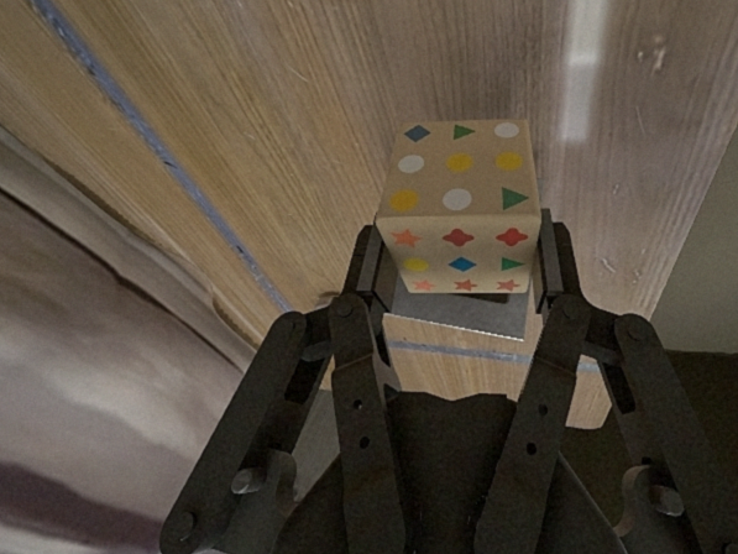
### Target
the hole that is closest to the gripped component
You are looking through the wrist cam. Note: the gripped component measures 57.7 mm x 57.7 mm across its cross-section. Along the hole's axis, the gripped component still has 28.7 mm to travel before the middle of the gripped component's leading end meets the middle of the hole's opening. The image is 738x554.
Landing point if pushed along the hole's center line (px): [469, 252]
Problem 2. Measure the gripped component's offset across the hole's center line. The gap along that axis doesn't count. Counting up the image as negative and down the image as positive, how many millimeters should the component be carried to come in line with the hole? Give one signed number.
-2.9 mm
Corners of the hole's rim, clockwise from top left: [432, 195], [522, 210], [509, 305], [412, 287]
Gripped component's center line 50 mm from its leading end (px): [461, 176]
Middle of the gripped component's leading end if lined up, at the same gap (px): [468, 238]
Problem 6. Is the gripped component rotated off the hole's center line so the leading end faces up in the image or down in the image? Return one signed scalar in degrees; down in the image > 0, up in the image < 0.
+23
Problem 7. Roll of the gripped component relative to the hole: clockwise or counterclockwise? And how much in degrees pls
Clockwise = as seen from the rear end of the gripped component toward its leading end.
Counterclockwise, 10°
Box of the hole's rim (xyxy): [412, 195, 522, 305]
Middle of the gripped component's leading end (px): [468, 244]
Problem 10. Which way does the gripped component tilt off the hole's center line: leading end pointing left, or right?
Right
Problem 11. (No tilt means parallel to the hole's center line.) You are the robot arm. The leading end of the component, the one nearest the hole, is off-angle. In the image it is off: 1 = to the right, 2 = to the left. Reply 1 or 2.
1
